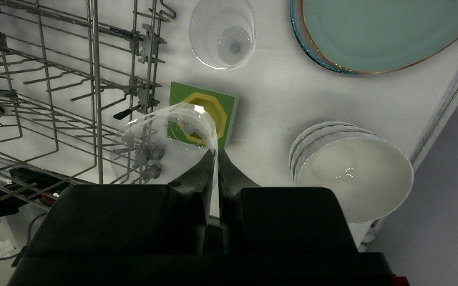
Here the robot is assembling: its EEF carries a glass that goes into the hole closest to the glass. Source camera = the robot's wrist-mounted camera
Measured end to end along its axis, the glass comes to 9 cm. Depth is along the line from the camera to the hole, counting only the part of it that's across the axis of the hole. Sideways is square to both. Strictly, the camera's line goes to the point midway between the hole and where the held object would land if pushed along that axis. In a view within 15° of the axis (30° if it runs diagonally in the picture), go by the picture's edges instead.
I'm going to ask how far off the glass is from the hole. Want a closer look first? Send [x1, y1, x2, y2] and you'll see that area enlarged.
[70, 0, 280, 210]
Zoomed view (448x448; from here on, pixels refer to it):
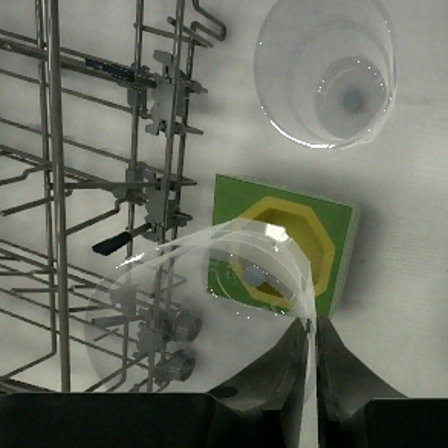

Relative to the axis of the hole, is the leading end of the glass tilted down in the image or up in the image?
Up

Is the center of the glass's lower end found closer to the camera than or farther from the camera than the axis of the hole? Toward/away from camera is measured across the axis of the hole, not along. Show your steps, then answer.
Leading end at [255, 272], hole at [279, 255]
Gap along the axis ≈ 71.6 mm
Pushed straight in, it lands at [295, 251]
Its miss has a component of 16.0 px closer to the camera
Scale that way ≈ 1.17 px/mm
Offset = 16.0 / 1.17 = 13.7 mm
=> Closer

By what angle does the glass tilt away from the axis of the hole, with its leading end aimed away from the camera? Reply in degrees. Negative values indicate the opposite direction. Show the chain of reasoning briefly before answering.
Leading end at [255, 272]
50 mm back along its center line: [233, 309]
If it were straight, that would be at [208, 298]
The difference has a component of 13.4 px closer to the camera
At about 1.82 px/mm, that's 13.4 / 1.82 = 7.4 mm
Its tail end leans asin(7.4 / 50) = 9° that way, so its leading end points farther from the camera
=> 9
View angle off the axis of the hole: 25 degrees
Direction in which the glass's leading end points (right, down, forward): [-0.01, -0.43, 0.90]
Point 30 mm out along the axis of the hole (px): [264, 263]
